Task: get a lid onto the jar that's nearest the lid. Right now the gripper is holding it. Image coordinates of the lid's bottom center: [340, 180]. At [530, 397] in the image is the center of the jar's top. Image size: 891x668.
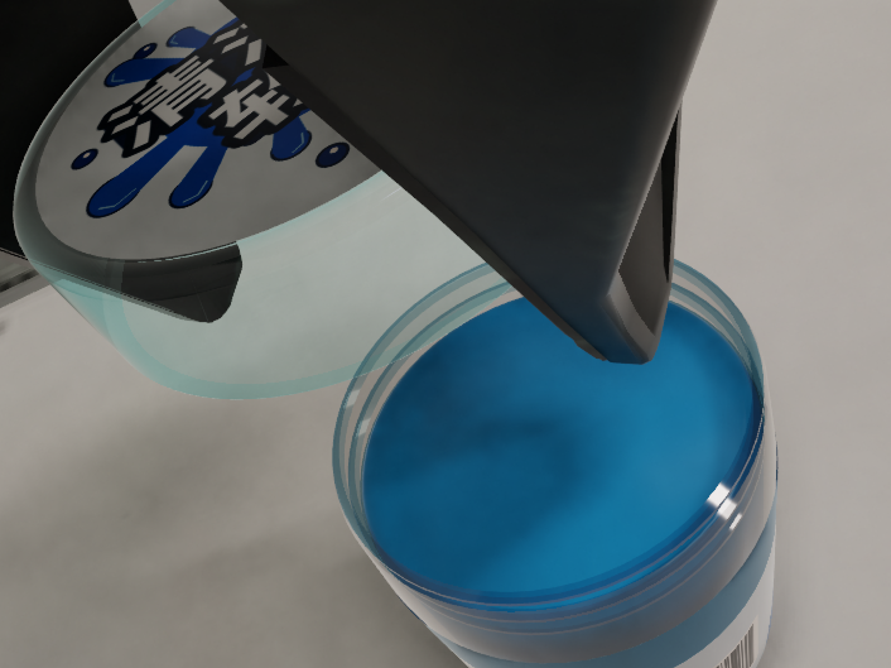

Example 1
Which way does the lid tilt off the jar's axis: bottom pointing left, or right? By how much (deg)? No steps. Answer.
0°

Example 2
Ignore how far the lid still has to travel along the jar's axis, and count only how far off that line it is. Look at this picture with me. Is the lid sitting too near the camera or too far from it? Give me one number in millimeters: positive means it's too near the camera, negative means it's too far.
-15 mm

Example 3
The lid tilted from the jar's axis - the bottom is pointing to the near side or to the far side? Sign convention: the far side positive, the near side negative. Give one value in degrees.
-1

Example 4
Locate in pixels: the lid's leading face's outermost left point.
[105, 305]

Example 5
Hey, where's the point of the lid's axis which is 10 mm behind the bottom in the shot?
[299, 106]

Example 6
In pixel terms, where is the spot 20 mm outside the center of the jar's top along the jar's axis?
[489, 300]

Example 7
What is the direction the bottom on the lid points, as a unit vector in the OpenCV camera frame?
[0.32, 0.51, 0.80]

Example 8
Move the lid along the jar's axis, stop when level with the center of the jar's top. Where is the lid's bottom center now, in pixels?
[438, 361]

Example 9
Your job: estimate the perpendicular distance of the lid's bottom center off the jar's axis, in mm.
18
